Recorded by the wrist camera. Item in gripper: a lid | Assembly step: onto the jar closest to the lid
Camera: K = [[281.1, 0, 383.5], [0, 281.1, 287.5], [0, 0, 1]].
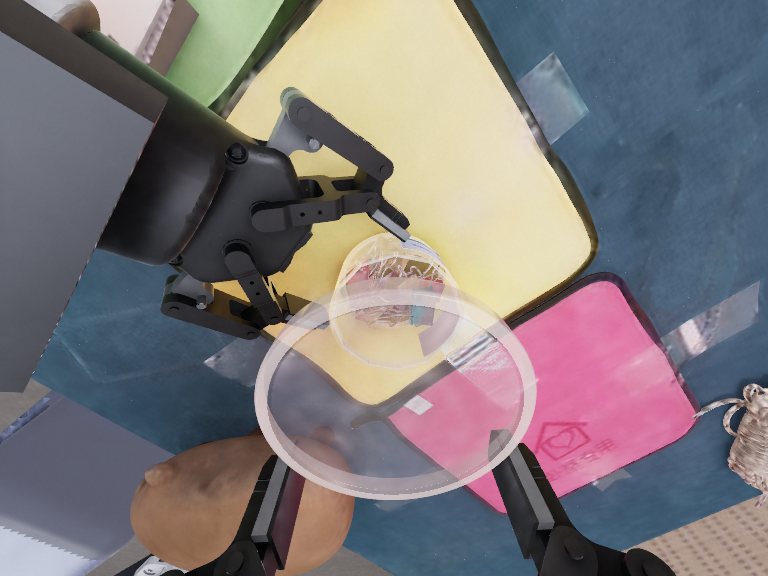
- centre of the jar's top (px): (396, 317)
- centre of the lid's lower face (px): (394, 396)
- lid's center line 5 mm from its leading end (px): (395, 406)
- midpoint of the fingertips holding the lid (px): (395, 435)
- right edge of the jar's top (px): (461, 309)
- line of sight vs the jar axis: 30 deg
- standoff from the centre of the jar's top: 89 mm
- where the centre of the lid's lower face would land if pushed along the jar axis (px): (385, 297)

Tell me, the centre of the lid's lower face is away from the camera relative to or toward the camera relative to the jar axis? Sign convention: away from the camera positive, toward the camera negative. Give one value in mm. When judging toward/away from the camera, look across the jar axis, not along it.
-17

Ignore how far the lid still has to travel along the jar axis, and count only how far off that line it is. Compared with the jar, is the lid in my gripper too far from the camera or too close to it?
It's too close to the camera.

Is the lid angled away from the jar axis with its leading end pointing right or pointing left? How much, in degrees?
1 deg right
